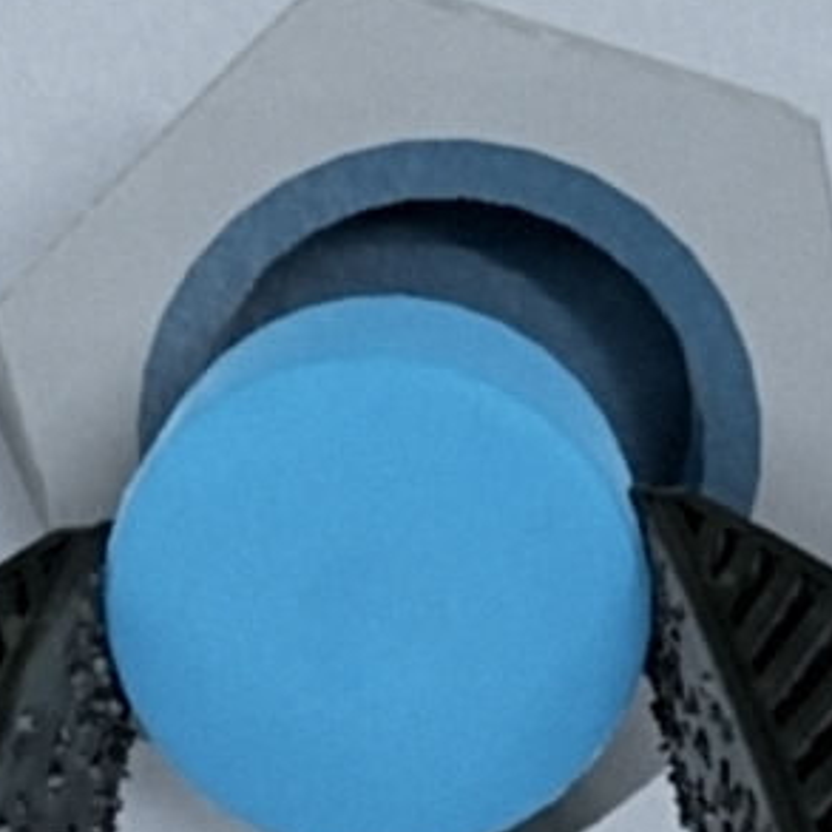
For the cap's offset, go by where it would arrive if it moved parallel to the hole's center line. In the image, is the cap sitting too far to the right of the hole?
No
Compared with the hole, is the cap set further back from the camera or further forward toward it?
Further back
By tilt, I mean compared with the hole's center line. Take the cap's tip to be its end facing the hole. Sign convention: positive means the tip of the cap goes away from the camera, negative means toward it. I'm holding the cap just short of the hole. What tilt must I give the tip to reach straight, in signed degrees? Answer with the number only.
-4
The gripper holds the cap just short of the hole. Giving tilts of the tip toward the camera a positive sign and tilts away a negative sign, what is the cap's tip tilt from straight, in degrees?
-4°
